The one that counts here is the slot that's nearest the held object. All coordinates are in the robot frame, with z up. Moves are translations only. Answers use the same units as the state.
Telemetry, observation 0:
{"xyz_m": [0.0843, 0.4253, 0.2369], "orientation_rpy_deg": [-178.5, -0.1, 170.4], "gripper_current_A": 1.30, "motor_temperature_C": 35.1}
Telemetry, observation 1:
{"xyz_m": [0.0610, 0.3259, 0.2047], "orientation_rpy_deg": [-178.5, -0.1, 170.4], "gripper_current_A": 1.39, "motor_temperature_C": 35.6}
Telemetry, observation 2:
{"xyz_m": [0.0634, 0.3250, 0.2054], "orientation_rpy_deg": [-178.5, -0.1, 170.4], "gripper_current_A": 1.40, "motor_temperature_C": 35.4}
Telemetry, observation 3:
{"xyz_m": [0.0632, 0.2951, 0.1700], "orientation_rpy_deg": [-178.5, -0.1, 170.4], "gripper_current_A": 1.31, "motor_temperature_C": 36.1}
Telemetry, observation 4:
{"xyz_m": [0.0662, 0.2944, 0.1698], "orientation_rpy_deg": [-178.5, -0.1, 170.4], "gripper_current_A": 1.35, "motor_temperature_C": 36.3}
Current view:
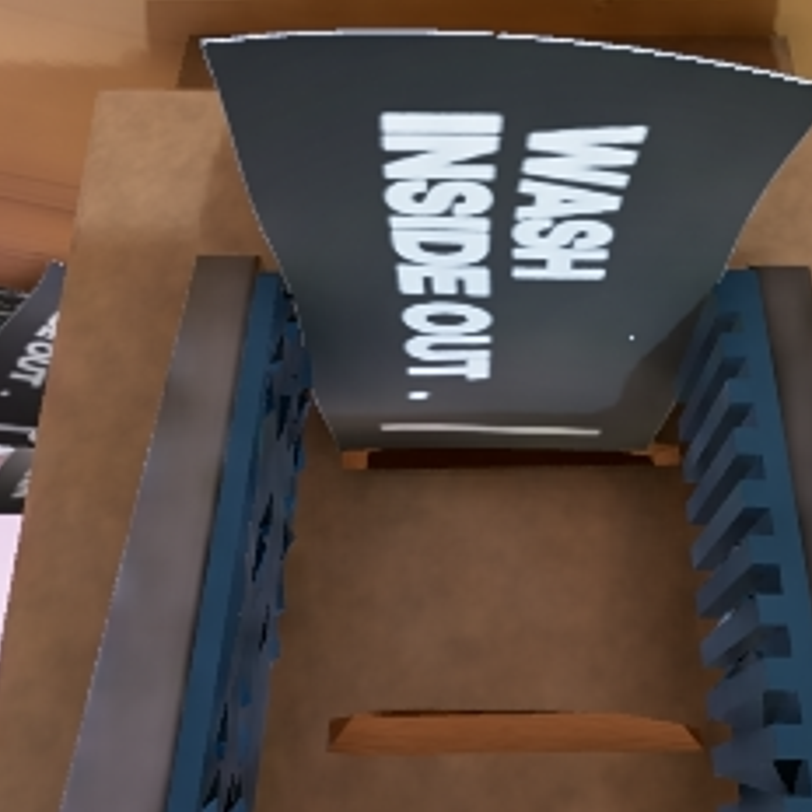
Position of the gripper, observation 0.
[0.0843, 0.4253, 0.2369]
